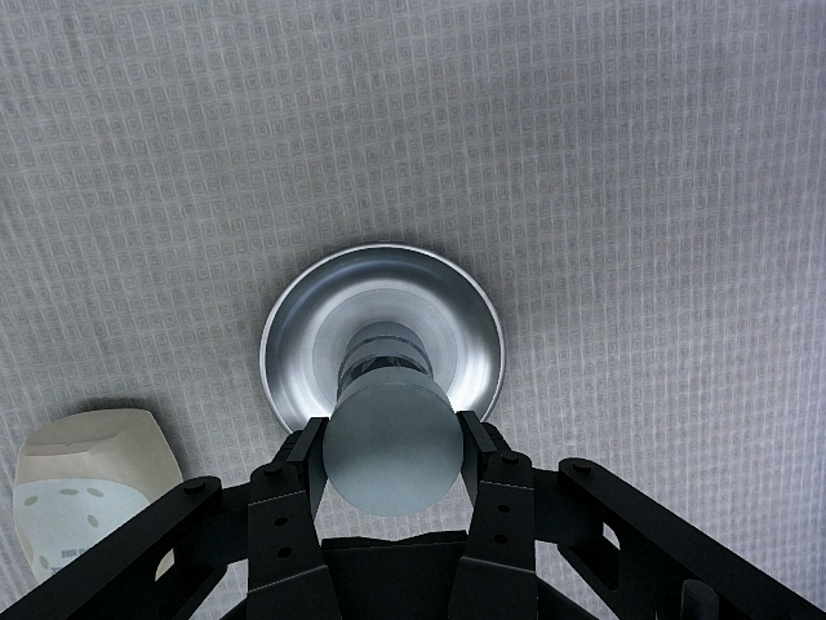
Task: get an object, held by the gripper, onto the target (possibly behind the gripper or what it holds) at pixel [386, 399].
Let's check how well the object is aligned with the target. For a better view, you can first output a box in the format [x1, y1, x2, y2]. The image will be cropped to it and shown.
[260, 230, 510, 480]
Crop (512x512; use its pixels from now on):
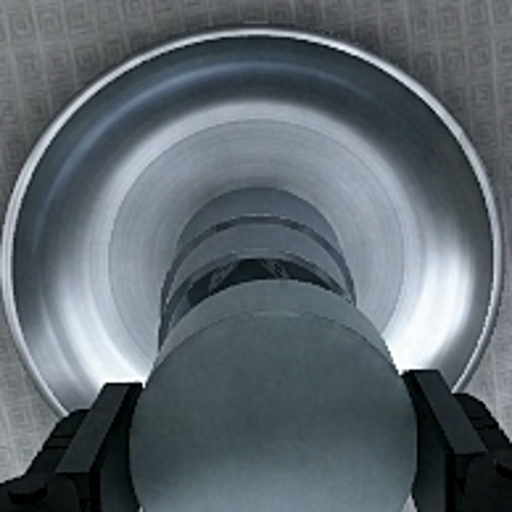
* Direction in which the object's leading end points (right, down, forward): [-0.06, -0.10, 0.99]
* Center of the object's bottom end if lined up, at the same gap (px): (260, 376)
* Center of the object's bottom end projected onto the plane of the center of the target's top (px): (272, 369)

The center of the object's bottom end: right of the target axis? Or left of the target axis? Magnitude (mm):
Right, 3 mm

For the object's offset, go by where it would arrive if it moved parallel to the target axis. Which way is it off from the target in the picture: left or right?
Right

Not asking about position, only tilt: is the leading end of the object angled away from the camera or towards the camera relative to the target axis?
Away

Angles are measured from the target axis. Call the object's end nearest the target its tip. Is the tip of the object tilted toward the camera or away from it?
away
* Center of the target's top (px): (259, 346)
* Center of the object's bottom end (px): (274, 401)
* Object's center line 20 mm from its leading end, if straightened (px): (277, 457)
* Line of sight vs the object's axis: 23°

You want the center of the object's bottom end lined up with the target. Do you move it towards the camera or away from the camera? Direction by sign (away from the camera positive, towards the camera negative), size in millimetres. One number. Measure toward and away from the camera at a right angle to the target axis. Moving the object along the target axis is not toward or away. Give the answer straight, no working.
-6
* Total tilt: 6°
